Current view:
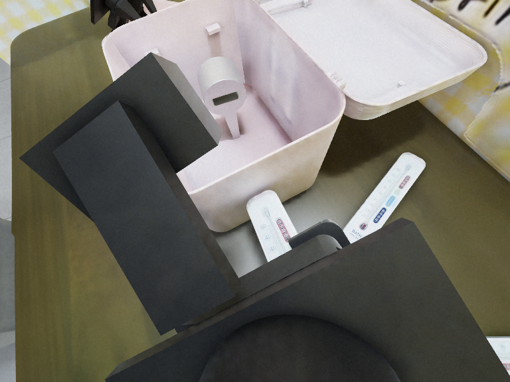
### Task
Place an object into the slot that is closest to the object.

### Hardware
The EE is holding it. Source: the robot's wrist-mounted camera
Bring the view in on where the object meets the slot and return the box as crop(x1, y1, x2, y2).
crop(120, 40, 380, 300)
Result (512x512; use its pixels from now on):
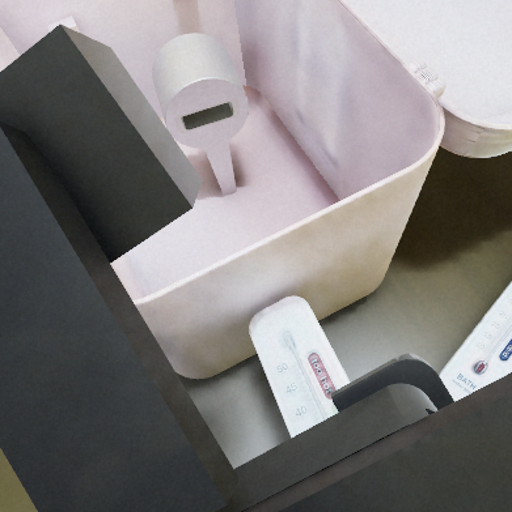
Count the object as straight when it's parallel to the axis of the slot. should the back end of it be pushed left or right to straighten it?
left
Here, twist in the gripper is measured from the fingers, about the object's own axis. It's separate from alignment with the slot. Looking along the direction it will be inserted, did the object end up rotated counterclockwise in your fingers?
No
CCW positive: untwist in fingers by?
+5°
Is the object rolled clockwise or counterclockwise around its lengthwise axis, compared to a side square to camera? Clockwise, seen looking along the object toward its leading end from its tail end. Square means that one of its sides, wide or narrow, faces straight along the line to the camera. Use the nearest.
Counterclockwise
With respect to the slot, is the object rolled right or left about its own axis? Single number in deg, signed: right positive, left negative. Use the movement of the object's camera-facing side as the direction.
-11
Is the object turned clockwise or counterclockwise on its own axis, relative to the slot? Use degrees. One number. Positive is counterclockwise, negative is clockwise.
11
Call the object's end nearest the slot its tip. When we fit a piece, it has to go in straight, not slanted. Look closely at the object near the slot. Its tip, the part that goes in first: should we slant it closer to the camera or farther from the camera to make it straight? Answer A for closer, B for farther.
A
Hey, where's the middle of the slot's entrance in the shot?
[208, 116]
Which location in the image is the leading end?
[274, 308]
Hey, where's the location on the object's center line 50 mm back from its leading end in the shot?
[318, 402]
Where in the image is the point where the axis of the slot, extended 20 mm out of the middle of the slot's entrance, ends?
[216, 141]
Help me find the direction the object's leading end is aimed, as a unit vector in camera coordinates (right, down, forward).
[-0.33, -0.73, 0.60]
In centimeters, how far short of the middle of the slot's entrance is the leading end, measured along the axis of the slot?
12.6 cm
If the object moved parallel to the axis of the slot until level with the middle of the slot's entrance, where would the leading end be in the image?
[208, 118]
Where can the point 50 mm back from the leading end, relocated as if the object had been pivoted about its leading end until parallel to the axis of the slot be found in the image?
[311, 413]
